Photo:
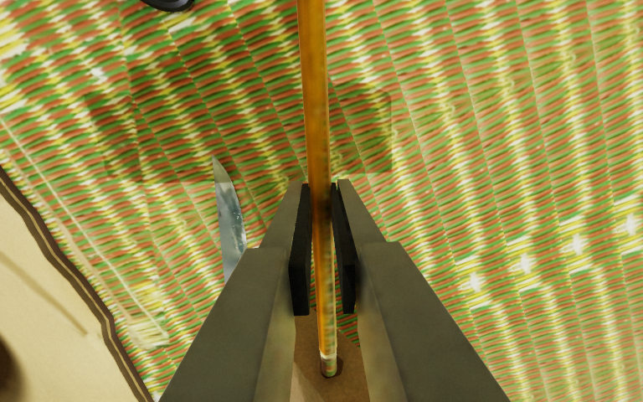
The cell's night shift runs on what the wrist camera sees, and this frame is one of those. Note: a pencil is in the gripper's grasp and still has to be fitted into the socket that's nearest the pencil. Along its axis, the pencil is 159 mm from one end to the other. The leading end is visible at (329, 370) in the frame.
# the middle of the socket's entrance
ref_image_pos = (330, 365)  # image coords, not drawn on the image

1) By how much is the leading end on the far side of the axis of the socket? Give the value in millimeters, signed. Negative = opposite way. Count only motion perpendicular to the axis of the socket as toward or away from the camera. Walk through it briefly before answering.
Leading end at (329, 370), socket at (330, 365)
Gap along the axis ≈ 1.8 mm
Pushed straight in, it lands at (329, 373)
Its miss has a component of 8.5 px nearer to the camera
Scale that way ≈ 2.0 px/mm
Offset = 8.5 / 2.0 = 4.2 mm
Final answer: -4.2
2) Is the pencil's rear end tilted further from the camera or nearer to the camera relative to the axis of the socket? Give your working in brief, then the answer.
If it were straight, the pencil would be seen about 41° from end-on
It's seen about 36° from end-on
Its rear end leans 41 - 36 = 5° nearer to the camera, so its leading end points further from the camera
Final answer: Nearer
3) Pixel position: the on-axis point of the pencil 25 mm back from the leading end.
(327, 327)
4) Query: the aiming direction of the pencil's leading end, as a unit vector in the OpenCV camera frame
[0.05, 0.95, 0.30]
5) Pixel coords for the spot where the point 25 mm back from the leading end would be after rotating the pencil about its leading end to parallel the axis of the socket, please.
(327, 323)
